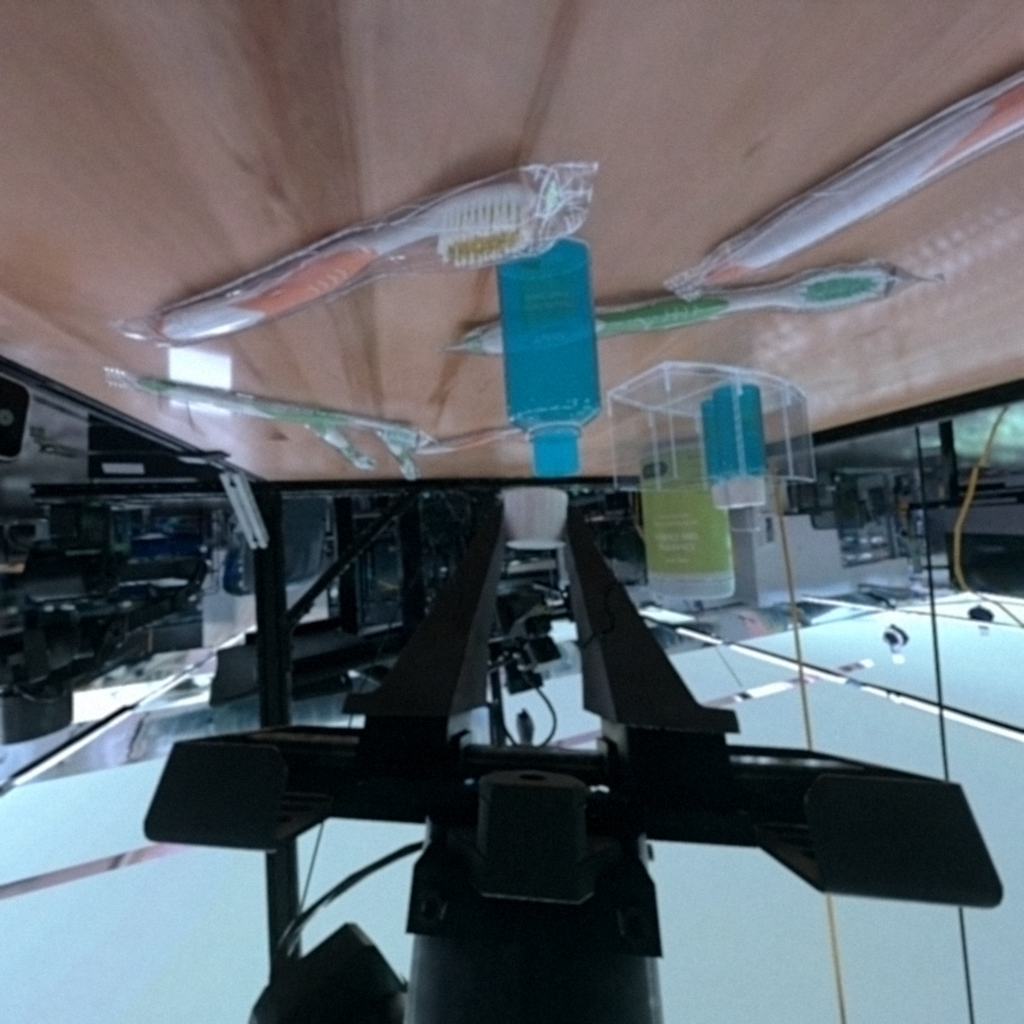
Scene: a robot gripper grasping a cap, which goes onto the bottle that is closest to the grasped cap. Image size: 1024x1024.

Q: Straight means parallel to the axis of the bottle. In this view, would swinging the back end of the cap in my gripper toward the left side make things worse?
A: Yes

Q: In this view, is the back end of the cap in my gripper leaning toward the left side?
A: Yes

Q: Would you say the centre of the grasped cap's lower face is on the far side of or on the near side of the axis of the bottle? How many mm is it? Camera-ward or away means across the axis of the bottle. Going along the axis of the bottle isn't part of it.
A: Hard to tell from this view: probably between 10.0 mm to the near side and 1.0 mm to the far side. I'd look again from closer, or from another side.

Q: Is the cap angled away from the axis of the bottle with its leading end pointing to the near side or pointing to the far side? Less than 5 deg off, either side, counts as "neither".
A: far side

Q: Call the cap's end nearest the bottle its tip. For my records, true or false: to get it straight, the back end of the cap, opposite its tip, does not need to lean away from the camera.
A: False

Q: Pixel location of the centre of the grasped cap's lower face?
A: (535, 496)

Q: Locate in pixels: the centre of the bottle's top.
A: (557, 473)

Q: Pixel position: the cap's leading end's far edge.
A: (536, 503)

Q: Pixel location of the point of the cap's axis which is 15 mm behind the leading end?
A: (535, 536)

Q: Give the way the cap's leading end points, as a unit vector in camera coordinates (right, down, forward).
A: [0.01, -0.98, 0.22]

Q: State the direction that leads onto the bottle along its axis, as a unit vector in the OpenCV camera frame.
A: [-0.06, -1.00, 0.06]

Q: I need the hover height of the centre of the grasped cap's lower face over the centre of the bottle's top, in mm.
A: 8.5 mm

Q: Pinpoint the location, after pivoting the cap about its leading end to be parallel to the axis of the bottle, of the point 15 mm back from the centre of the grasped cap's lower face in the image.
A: (538, 536)

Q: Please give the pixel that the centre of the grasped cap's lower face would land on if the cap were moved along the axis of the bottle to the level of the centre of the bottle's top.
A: (534, 473)
